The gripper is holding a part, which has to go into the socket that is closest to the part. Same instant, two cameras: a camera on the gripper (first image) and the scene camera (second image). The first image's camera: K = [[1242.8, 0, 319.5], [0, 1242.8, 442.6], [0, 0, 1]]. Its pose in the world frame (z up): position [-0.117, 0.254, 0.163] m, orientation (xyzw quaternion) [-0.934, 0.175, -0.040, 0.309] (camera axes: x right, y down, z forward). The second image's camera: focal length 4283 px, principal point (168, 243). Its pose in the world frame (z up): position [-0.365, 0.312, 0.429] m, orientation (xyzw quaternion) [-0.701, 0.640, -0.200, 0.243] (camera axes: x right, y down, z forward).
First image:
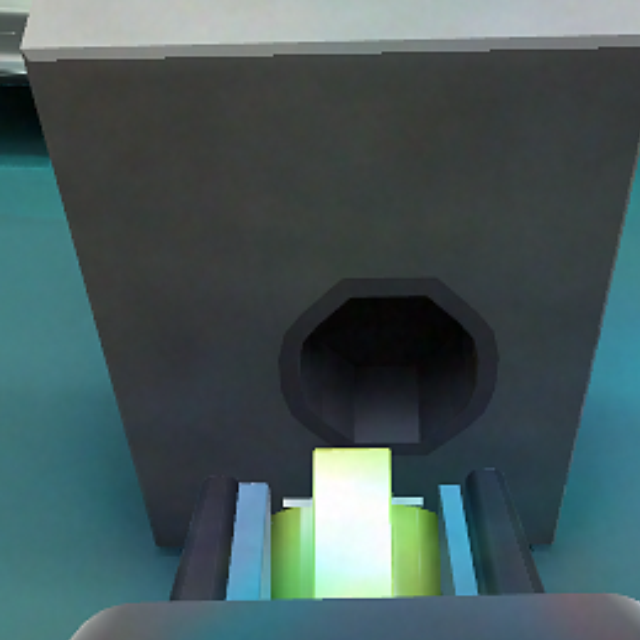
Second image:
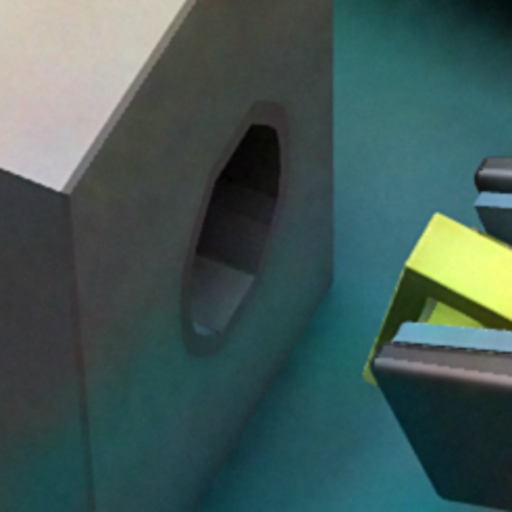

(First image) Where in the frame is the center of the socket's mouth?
(388, 375)
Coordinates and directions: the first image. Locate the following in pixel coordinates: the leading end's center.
(353, 493)
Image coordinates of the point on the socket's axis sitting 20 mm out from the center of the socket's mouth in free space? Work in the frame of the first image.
(391, 507)
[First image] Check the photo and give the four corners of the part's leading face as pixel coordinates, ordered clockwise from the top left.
(312, 447), (390, 445), (387, 532), (321, 533)
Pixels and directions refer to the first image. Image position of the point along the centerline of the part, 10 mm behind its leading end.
(354, 578)
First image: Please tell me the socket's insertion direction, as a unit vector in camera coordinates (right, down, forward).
[0.01, -0.81, 0.59]
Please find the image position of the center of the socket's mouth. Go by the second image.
(235, 230)
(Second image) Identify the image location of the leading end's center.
(397, 296)
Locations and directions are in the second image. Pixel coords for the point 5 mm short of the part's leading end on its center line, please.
(437, 317)
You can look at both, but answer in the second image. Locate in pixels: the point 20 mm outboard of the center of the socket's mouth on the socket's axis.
(396, 293)
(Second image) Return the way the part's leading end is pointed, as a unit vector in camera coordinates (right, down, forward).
[-0.88, -0.46, 0.12]
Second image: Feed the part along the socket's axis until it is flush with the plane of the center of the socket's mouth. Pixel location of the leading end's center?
(217, 225)
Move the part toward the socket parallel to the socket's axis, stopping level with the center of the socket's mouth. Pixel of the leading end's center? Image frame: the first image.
(352, 343)
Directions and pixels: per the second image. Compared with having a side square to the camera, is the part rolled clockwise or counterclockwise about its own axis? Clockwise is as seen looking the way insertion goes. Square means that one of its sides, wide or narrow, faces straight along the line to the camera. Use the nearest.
clockwise
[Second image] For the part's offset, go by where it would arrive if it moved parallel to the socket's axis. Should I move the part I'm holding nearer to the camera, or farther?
I should move it farther.
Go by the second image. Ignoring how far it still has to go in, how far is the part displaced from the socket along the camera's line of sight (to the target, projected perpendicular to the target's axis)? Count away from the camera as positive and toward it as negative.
-8 mm
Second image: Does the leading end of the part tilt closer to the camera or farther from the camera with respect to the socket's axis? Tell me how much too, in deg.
10° closer
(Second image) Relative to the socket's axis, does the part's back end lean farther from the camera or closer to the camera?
farther
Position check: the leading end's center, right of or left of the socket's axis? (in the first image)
left
